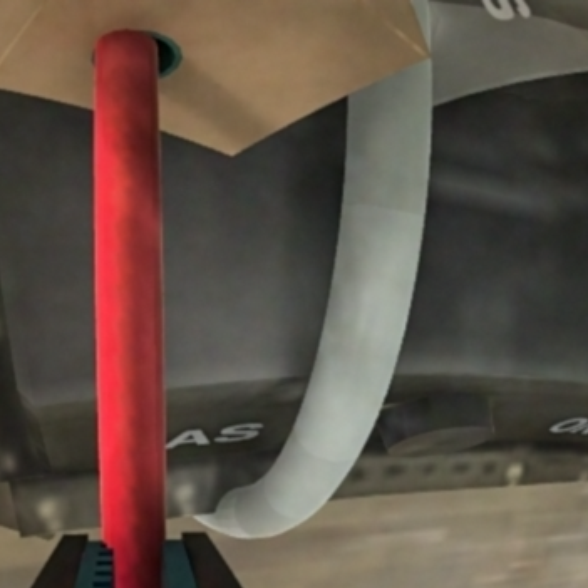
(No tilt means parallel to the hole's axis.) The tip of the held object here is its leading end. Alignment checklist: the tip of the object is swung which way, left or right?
right

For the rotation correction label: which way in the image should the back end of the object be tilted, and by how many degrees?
Right, 2°

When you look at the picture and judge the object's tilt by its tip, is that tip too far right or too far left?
The tip is too far right.

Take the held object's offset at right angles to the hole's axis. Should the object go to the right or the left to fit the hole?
It should go to the right.

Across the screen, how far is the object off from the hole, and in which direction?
2 mm to the left

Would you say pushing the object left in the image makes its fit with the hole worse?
Yes

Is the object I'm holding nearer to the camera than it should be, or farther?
It's nearer than it should be.
